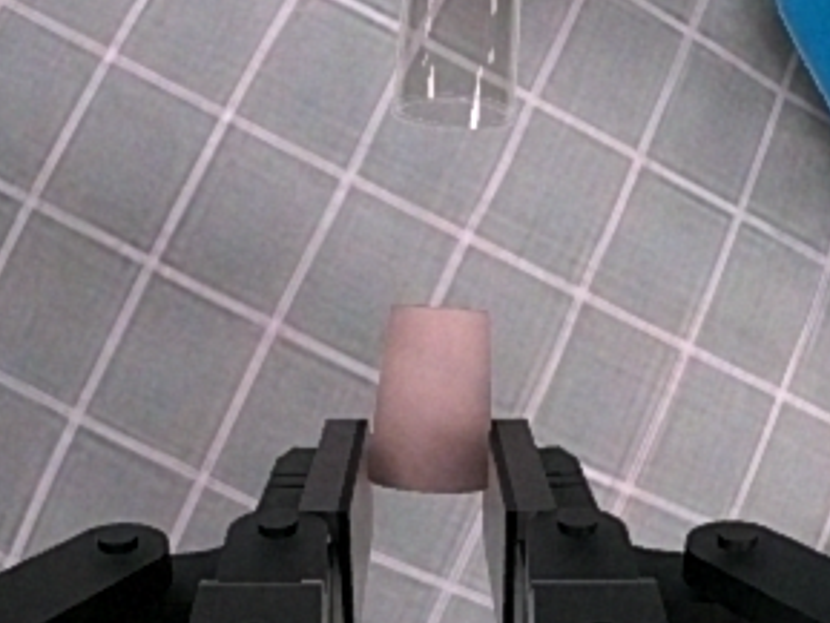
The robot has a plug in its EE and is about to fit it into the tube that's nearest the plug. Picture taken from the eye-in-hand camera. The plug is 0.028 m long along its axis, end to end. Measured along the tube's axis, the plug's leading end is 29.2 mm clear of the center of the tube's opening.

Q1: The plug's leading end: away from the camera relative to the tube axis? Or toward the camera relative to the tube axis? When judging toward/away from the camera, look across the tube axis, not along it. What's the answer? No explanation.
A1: Away
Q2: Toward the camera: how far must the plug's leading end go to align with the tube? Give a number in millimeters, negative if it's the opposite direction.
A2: 4
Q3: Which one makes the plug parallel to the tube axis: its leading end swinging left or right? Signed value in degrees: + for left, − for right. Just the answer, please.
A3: 0
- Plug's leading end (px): (440, 307)
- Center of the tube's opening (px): (453, 117)
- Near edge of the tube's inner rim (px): (454, 103)
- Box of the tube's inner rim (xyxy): [399, 102, 507, 130]
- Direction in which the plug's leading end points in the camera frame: [0.06, -0.99, 0.12]
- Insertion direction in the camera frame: [0.06, -0.99, 0.16]
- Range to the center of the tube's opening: 15.1 cm
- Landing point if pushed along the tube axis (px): (452, 124)
